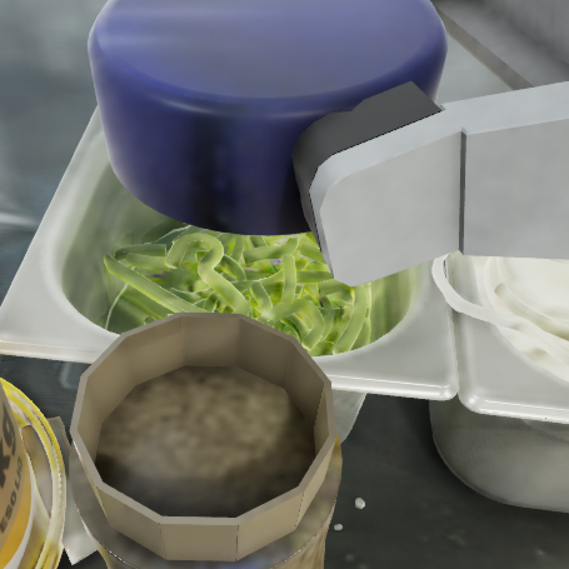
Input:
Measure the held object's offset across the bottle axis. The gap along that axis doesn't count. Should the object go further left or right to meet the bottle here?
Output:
left
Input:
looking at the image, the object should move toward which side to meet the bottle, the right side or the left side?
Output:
the left side
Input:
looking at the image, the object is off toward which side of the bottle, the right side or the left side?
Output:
the right side
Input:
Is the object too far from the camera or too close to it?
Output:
Too far from the camera, by 38.4 mm.
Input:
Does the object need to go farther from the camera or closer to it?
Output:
Closer to the camera, by 38.4 mm.
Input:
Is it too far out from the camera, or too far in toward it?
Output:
Too far out from the camera, 38.4 mm.
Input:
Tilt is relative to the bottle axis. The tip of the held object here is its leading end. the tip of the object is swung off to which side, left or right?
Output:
right
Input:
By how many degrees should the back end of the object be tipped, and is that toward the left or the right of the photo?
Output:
3°, toward the right.
